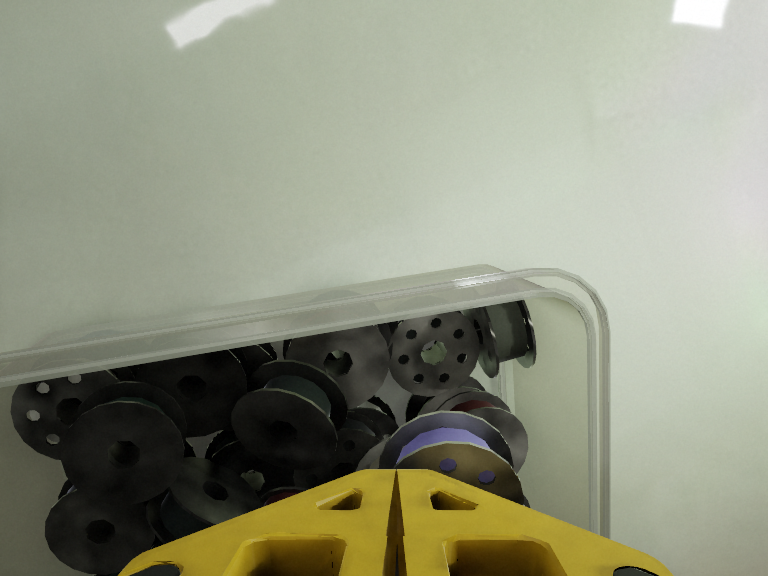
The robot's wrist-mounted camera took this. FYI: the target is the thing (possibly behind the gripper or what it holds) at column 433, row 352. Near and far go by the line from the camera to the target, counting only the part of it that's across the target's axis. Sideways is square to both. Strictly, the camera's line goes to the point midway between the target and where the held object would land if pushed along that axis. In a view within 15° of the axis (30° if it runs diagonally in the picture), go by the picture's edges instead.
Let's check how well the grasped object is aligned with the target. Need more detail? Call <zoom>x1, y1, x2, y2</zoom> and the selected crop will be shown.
<zoom>150, 180, 540, 570</zoom>
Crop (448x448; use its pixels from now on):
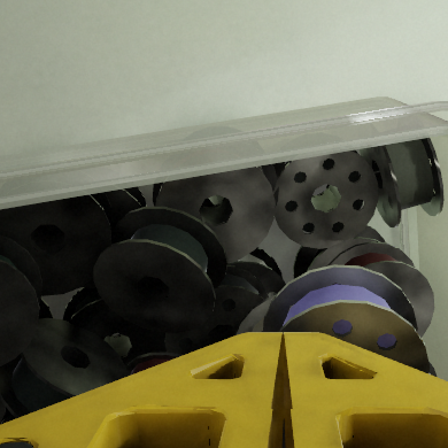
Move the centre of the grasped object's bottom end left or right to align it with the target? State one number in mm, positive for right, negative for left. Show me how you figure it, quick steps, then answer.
Leading end at [339, 332], target at [326, 198]
Gap along the axis ≈ 43.6 mm
Pushed straight on, it lands at [275, 207]
Its miss has a component of 48.3 px left
Scale that way ≈ 5.29 px/mm
Offset = 48.3 / 5.29 = 9.1 mm
Final answer: 9.1
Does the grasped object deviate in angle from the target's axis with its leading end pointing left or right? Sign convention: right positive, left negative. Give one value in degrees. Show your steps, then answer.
Leading end at [339, 332]
10 mm back along its center line: [346, 380]
If it were straight, that would be at [361, 375]
The difference has a component of 15.3 px left
At about 8.11 px/mm, that's 15.3 / 8.11 = 1.9 mm
Its tail end leans asin(1.9 / 10) = 11° that way, so its leading end points right
Final answer: 11
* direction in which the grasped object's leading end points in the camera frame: [-0.01, -0.35, 0.94]
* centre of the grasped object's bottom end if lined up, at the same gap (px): [408, 317]
